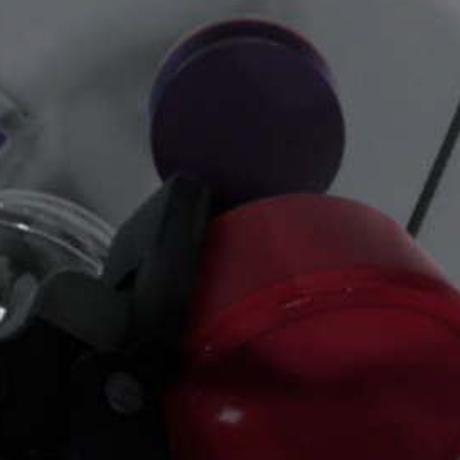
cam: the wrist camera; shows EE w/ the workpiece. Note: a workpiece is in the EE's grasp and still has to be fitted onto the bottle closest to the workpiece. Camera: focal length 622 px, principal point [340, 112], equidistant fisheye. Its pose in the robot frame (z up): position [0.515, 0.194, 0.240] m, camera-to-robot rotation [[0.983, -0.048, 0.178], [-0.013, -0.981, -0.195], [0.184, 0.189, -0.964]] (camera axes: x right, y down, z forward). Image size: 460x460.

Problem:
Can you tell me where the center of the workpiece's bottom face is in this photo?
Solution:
[291, 324]

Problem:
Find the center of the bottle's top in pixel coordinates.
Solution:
[248, 140]

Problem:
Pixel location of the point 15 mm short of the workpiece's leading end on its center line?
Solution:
[314, 378]

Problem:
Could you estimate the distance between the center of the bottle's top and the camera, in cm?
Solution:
13.3 cm

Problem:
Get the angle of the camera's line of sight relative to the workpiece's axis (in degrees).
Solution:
38

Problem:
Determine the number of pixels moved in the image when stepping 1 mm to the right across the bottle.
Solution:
4.7

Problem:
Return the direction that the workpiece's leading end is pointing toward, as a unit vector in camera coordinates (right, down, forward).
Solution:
[-0.30, -0.27, 0.92]

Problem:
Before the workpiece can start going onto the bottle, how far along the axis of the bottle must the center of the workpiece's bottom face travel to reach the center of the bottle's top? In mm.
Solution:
Unclear when looking along the axis: roughly 25 to 40 mm. A side view would settle it.

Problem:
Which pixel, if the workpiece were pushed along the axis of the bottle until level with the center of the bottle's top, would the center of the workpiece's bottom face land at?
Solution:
[274, 247]

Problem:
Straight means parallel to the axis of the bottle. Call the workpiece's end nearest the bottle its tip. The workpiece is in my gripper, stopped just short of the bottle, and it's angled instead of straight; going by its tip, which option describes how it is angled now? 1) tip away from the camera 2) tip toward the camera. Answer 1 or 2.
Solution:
2

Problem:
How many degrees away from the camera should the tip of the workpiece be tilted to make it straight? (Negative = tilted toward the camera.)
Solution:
6°

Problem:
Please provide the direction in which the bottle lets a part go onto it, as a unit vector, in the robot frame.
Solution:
[0.00, 0.00, -1.00]

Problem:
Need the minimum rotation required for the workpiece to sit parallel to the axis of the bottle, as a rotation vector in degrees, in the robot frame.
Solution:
[-5, -7, 0]

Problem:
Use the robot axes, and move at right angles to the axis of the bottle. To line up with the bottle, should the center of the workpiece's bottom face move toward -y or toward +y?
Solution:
+y

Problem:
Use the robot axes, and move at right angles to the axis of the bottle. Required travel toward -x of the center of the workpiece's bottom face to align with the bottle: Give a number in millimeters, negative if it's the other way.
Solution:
4.5

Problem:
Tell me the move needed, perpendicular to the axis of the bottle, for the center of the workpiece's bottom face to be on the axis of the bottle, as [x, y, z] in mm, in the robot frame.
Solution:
[-4.5, 24.9, 0.0]

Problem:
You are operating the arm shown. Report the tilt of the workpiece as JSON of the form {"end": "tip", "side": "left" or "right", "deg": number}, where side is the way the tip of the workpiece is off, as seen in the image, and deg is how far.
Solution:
{"end": "tip", "side": "left", "deg": 6}

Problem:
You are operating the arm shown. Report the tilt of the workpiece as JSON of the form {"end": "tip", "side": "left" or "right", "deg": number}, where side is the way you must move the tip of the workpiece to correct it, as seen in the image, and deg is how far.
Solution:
{"end": "tip", "side": "right", "deg": 6}

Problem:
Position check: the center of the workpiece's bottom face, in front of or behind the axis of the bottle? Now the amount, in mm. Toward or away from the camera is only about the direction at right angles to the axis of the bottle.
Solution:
25.3 mm behind

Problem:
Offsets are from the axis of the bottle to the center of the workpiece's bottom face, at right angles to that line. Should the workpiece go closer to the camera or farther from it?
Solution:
Closer
